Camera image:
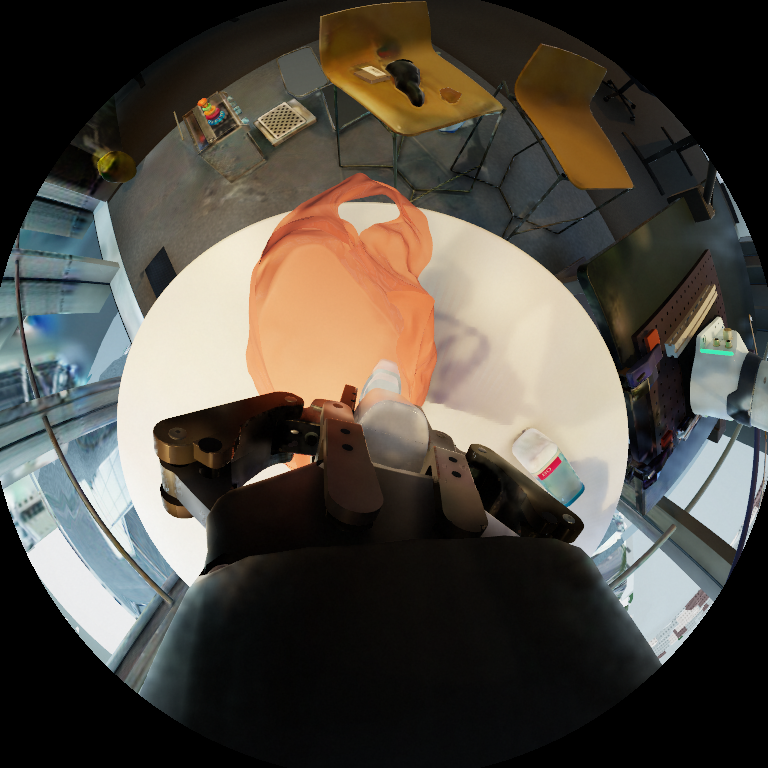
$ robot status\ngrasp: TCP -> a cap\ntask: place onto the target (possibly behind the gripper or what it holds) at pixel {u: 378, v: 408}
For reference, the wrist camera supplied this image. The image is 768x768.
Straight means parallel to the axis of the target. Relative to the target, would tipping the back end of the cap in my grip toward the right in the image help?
No
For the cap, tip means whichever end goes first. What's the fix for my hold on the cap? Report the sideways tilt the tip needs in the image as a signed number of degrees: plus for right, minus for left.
5.8°
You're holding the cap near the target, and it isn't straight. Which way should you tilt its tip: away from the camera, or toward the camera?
toward
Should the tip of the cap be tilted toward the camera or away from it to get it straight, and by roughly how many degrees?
Toward the camera, 7.6°
